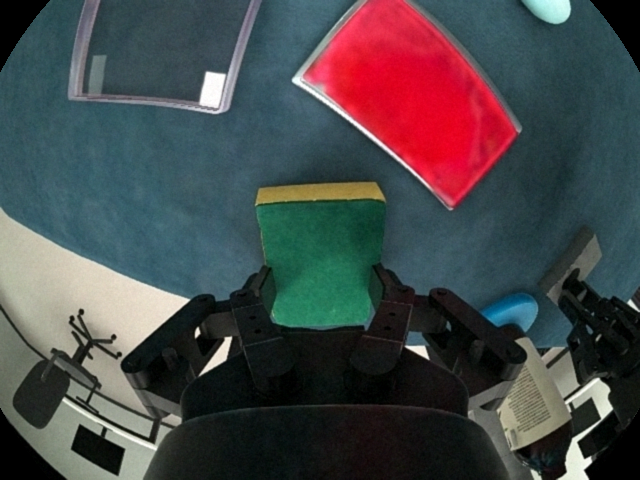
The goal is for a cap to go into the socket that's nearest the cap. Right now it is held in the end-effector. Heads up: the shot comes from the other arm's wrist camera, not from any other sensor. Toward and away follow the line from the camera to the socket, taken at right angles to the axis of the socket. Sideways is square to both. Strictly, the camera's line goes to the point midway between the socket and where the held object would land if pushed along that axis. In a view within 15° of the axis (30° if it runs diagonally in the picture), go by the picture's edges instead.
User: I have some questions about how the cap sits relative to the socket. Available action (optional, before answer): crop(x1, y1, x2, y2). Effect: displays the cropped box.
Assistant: crop(510, 240, 610, 340)
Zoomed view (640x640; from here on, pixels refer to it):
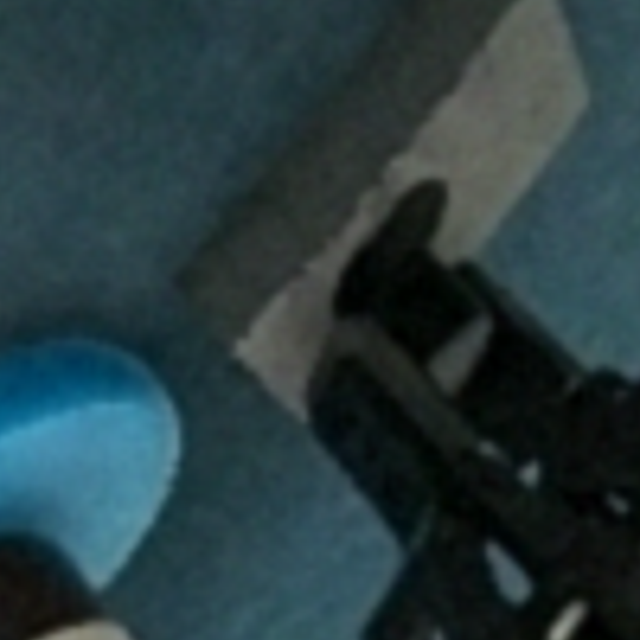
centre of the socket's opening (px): (390,252)
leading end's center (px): (380,311)
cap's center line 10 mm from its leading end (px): (411,346)
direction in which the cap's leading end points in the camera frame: [-0.04, -0.52, 0.85]
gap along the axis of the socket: 1.5 mm
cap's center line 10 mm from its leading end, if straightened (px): (410,347)
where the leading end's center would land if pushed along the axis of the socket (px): (376,305)
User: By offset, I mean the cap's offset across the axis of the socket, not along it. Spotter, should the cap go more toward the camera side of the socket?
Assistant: Yes
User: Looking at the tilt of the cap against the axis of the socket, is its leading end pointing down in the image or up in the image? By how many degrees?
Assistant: down, 1.9 degrees
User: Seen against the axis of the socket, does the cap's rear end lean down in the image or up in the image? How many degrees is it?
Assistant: up, 1.9 degrees
